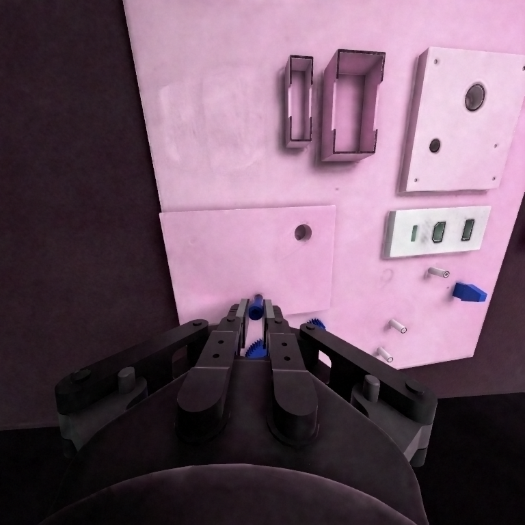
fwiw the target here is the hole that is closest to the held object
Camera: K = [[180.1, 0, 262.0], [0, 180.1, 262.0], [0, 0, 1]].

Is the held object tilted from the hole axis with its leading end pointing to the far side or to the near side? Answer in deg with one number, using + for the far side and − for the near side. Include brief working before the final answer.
Leading end at [258, 301]
20 mm back along its center line: [256, 309]
If it were straight, that would be at [261, 311]
The difference has a component of 3.0 px to the near side
At about 1.06 px/mm, that's 3.0 / 1.06 = 2.8 mm
Its tail end leans asin(2.8 / 20) = 8° that way, so its leading end points to the far side
=> 8
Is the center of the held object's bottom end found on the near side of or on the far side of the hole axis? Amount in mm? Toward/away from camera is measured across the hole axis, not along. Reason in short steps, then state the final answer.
Leading end at [258, 301], hole at [258, 298]
Gap along the axis ≈ 2.3 mm
Pushed straight in, it lands at [257, 299]
Its miss has a component of 1.4 px to the far side
Scale that way ≈ 0.95 px/mm
Offset = 1.4 / 0.95 = 1.5 mm
=> 1.5 mm to the far side
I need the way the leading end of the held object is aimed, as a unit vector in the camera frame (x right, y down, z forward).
[0.07, -0.16, 0.98]
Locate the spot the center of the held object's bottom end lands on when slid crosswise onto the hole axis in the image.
[258, 299]
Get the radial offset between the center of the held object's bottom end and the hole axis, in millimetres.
1.7
